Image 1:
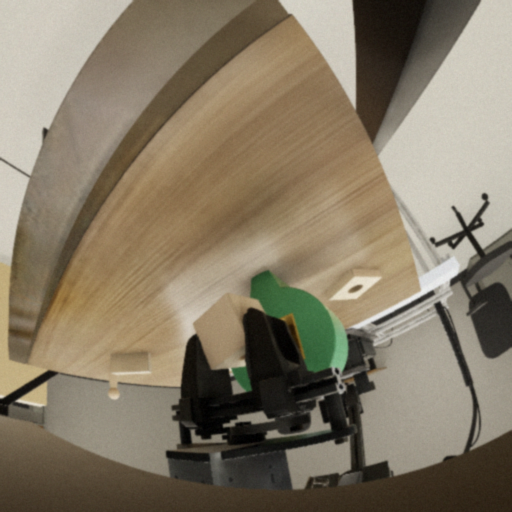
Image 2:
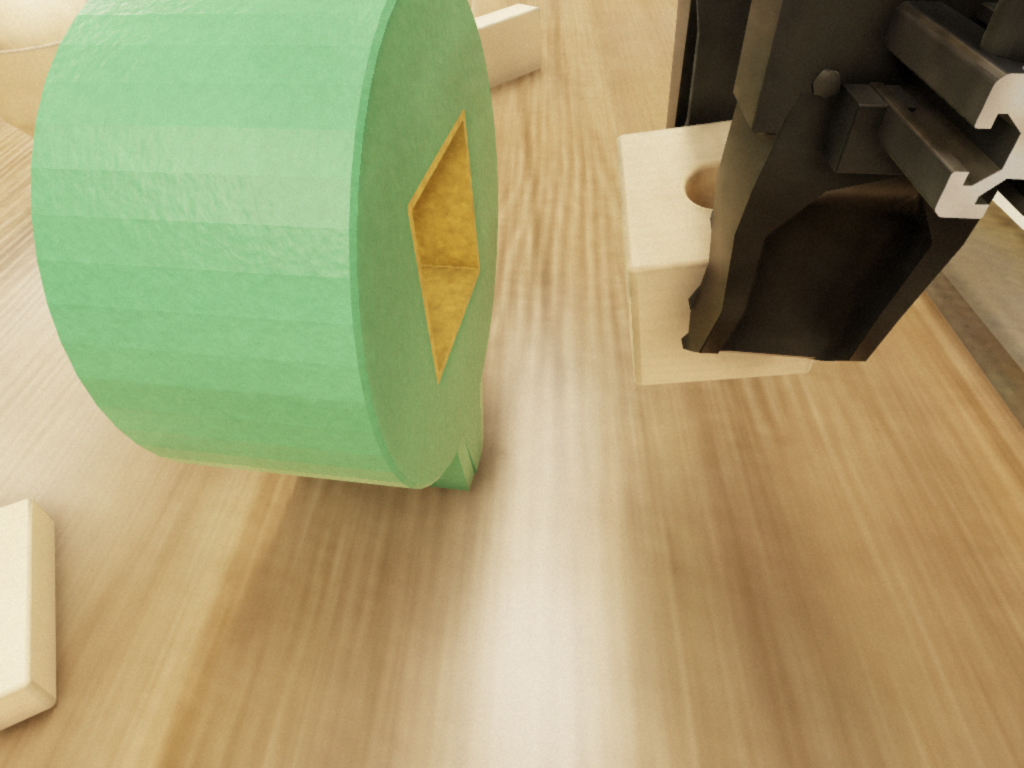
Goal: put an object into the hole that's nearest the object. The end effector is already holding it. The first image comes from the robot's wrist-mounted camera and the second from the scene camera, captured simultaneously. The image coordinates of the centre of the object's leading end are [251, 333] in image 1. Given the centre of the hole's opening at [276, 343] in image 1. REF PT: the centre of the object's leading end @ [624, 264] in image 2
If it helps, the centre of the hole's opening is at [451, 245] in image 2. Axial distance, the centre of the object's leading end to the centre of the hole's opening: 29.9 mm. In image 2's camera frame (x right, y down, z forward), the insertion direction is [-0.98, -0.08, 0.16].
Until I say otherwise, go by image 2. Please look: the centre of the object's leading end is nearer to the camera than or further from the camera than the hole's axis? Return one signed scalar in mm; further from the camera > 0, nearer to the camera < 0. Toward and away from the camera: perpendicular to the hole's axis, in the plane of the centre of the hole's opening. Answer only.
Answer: +2.2
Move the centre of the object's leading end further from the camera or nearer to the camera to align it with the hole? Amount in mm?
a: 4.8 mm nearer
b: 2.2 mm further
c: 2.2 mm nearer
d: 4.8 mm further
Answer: c
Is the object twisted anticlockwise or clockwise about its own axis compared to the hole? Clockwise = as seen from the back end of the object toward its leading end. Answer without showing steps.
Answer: anticlockwise
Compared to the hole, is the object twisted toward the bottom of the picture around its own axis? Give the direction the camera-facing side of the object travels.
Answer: yes
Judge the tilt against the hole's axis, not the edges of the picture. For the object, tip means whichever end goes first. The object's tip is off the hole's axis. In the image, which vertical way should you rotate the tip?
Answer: Up
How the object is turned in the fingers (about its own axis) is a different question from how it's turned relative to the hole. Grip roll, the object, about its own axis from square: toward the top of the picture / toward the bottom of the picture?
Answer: down
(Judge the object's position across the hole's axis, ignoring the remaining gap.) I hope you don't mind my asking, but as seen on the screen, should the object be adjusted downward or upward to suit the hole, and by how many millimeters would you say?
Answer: Upward, 1.7 mm
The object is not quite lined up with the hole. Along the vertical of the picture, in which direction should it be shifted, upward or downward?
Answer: Upward
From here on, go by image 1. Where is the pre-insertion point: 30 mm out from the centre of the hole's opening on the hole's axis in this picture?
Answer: [253, 337]
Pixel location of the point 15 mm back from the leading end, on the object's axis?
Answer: [235, 333]
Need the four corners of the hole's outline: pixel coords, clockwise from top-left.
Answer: [252, 330], [291, 315], [302, 357], [261, 370]
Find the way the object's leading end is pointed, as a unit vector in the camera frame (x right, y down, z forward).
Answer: [0.57, 0.26, 0.78]
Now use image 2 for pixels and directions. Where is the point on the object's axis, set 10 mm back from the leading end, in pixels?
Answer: [685, 257]
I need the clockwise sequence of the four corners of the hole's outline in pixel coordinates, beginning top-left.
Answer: [463, 119], [478, 269], [439, 373], [411, 210]
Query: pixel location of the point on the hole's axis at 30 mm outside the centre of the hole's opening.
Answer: [626, 254]
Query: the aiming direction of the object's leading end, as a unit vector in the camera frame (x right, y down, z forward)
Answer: [-0.98, 0.08, 0.17]
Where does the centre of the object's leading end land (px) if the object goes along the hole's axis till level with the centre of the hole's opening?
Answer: [454, 255]
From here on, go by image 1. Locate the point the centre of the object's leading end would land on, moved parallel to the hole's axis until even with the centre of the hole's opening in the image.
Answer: [274, 340]
